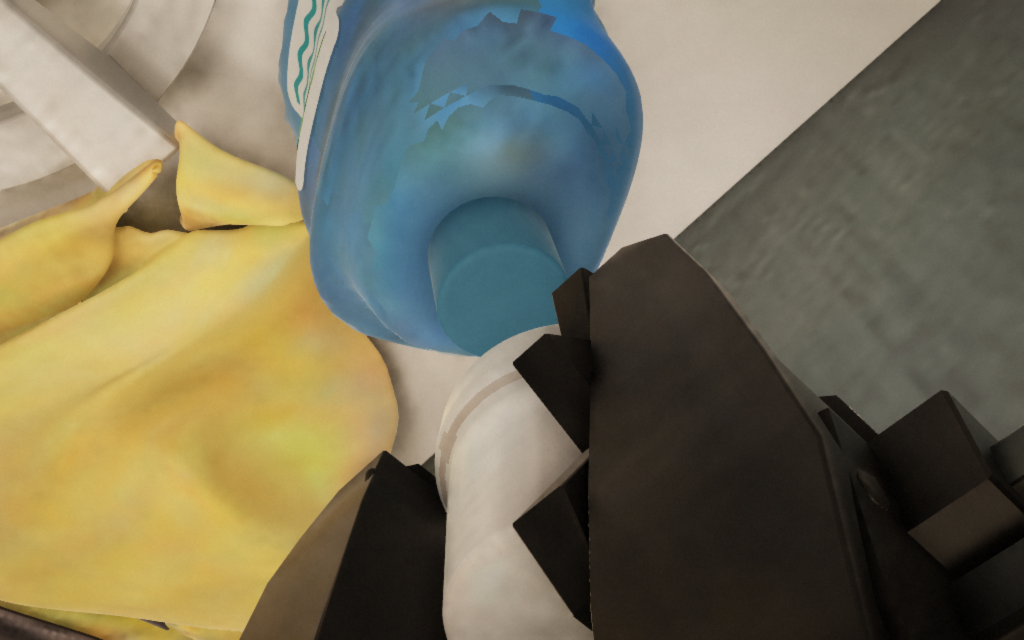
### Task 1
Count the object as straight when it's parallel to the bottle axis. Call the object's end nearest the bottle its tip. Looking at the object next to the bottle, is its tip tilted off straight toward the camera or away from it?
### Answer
Its tip is tilted off away from the camera.

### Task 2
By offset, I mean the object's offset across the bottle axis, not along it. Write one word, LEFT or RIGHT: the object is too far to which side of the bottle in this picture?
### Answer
RIGHT

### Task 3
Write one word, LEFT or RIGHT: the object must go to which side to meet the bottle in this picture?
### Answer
LEFT

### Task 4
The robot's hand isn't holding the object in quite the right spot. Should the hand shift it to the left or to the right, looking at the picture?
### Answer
It should shift it to the left.

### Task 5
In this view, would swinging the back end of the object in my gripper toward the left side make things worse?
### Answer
Yes

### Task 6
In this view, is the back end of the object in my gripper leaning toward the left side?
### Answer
Yes

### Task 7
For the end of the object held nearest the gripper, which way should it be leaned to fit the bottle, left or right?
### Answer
right

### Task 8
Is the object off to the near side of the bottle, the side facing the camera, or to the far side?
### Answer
near

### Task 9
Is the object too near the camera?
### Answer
Yes

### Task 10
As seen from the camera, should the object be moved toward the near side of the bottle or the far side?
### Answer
far
